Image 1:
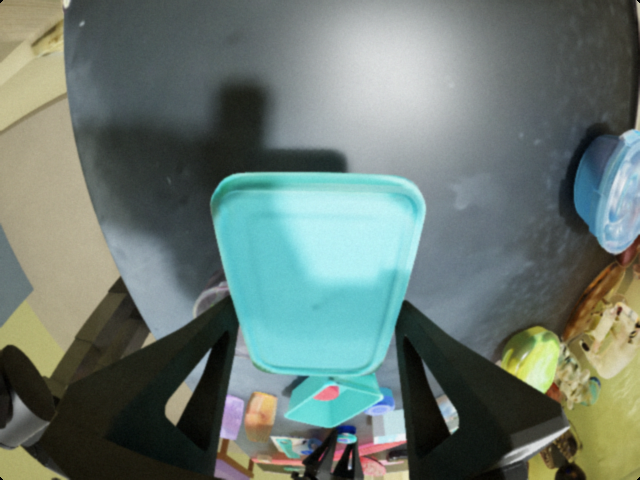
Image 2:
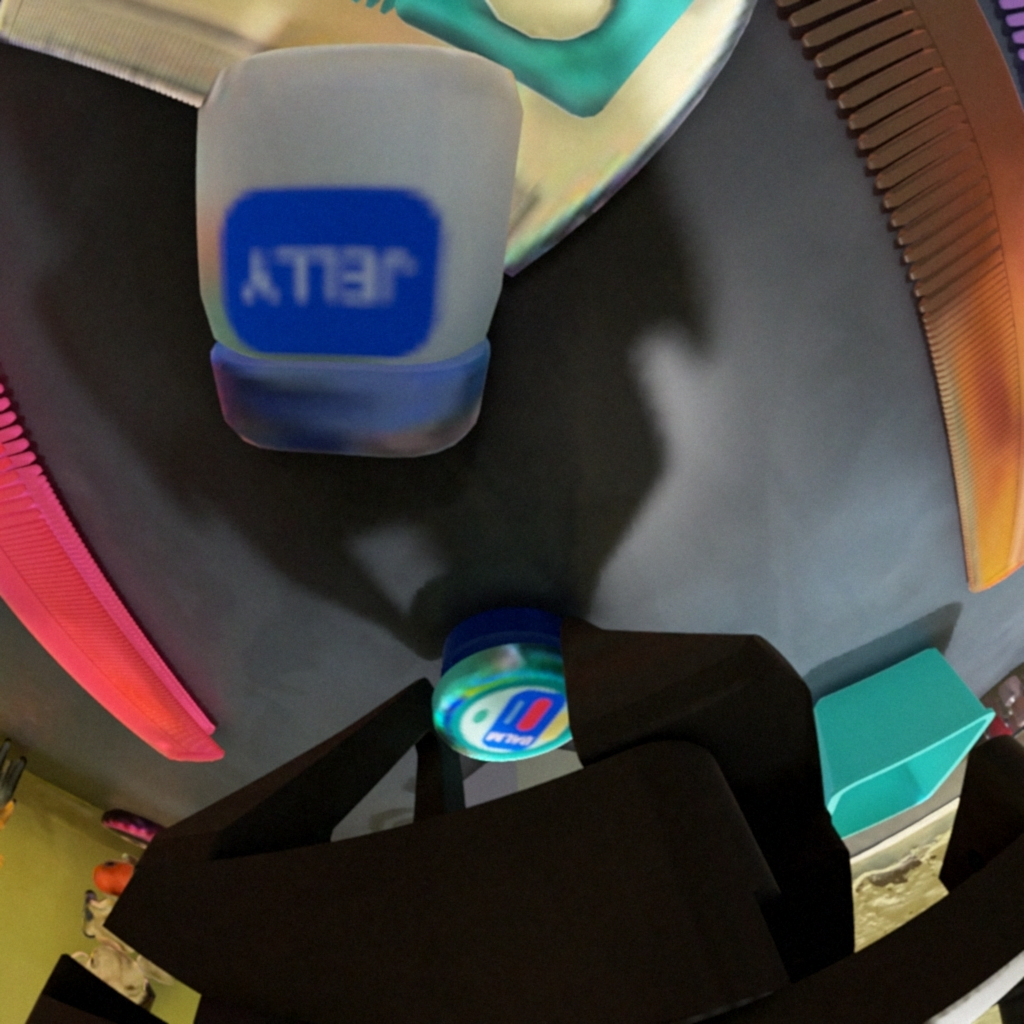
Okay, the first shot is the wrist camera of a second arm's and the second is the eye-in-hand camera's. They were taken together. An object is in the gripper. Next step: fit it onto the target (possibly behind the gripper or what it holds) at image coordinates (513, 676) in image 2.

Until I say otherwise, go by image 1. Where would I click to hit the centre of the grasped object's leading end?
[345, 436]
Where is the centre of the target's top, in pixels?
[345, 432]
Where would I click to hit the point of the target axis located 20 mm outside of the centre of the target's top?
[346, 443]
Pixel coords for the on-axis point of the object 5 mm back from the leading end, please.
[344, 439]
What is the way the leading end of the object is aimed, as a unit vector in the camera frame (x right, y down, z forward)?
[0.18, -0.47, 0.86]
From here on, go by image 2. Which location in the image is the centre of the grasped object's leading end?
[512, 698]
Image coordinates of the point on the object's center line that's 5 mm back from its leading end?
[516, 715]
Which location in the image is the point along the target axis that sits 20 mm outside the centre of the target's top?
[517, 751]
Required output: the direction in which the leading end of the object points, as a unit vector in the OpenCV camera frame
[-0.15, -0.52, 0.84]
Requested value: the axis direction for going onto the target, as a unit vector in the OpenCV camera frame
[-0.04, -0.61, 0.79]
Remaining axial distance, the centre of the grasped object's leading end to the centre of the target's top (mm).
7.1 mm
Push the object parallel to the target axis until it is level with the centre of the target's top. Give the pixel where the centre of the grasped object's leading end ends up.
[511, 673]
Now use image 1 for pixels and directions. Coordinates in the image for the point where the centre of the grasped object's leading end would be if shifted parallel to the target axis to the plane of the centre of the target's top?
[345, 433]
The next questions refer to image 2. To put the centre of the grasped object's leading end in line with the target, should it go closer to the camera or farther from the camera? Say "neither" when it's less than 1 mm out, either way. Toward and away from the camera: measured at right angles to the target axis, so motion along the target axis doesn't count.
Farther
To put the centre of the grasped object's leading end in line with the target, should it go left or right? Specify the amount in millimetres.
Right, 0.5 mm
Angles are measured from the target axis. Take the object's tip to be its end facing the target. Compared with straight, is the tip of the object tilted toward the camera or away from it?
The tip is tilted 5° away from the camera.
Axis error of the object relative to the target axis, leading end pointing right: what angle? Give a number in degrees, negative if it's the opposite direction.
-7
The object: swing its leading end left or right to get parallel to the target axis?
Right
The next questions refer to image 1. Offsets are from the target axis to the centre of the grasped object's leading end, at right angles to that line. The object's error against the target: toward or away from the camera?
Away
